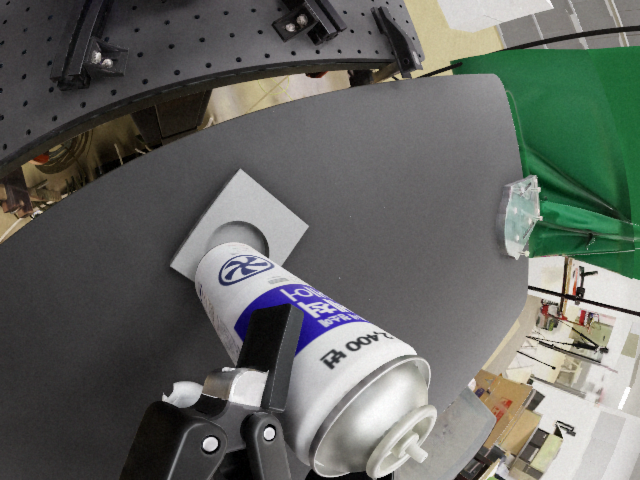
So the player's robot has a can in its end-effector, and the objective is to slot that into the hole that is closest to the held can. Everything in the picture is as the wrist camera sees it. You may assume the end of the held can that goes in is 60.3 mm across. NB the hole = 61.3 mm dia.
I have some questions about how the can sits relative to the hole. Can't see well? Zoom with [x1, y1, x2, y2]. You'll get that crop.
[160, 120, 510, 470]
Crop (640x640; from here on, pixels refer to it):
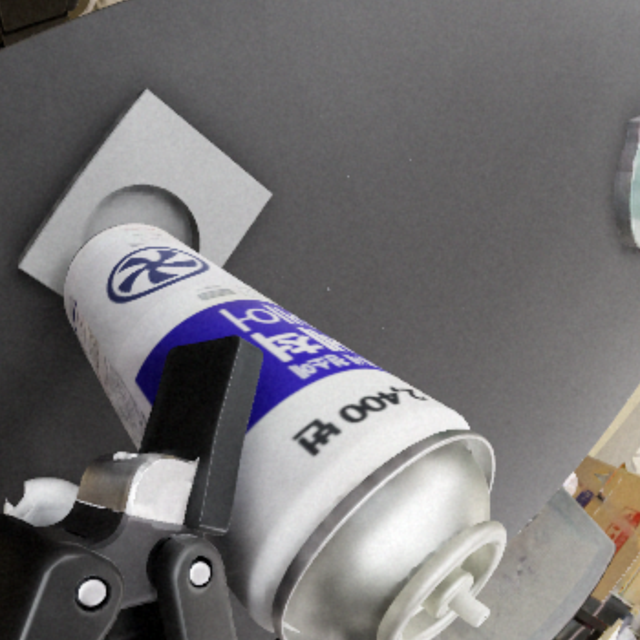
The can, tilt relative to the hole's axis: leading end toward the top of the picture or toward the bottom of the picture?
Up
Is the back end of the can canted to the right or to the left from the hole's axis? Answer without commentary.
Right
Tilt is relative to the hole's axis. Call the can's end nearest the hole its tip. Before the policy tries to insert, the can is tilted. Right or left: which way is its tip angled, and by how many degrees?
Left, 6 degrees
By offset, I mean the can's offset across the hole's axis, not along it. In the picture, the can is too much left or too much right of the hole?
Too much left
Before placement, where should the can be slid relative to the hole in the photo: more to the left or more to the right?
It should be slid more to the right.
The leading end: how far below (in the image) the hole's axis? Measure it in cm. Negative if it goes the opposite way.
1.27
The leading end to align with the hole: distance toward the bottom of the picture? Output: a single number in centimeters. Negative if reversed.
-1.27
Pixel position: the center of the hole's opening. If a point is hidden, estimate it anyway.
[141, 246]
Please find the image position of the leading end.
[127, 287]
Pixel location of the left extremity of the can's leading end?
[64, 296]
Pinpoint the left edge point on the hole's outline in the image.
[80, 252]
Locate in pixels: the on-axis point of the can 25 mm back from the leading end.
[145, 307]
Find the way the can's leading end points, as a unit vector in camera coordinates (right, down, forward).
[-0.56, -0.21, 0.80]
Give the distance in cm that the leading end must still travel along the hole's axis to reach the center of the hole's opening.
Hard to tell from this far: about 1.20 to 3.90 cm. A closer look would help.
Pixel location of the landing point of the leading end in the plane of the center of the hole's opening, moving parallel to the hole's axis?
[118, 274]
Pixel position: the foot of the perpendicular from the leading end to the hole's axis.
[153, 256]
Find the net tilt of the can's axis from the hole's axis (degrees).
8
